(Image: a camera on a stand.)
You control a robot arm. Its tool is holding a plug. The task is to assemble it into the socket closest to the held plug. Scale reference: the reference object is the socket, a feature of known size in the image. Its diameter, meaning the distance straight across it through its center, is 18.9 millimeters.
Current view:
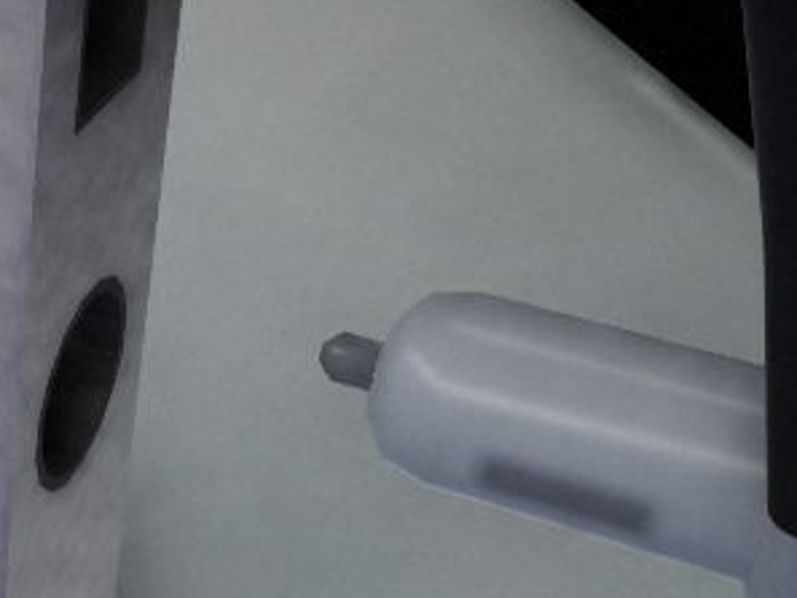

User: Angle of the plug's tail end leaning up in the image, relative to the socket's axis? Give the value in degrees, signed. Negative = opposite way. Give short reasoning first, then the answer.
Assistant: Leading end at (322, 351)
30 mm back along its center line: (643, 443)
If it were straight, that would be at (643, 445)
The difference has a component of 2.1 px up in the image
At about 11.29 px/mm, that's 2.1 / 11.29 = 0.2 mm
Its tail end leans asin(0.2 / 30) = 0° that way
Answer: 0

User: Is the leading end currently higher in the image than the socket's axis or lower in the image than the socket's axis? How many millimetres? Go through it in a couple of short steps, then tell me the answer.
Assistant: Leading end at (322, 351), socket at (82, 384)
Gap along the axis ≈ 22.2 mm
Pushed straight in, it lands at (103, 287)
Its miss has a component of 98.4 px up in the image
Scale that way ≈ 10.32 px/mm
Offset = 98.4 / 10.32 = 9.5 mm
Answer: higher, 9.5 mm

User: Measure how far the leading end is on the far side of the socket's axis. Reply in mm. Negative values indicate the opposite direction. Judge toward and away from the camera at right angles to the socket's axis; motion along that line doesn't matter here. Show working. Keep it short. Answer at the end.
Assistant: Leading end at (322, 351), socket at (82, 384)
Gap along the axis ≈ 22.2 mm
Pushed straight in, it lands at (103, 287)
Its miss has a component of 7.5 px closer to the camera
Scale that way ≈ 2.97 px/mm
Offset = 7.5 / 2.97 = 2.5 mm
Answer: -2.5
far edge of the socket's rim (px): (109, 390)
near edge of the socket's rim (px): (53, 378)
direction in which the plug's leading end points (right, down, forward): [-0.92, -0.29, 0.28]
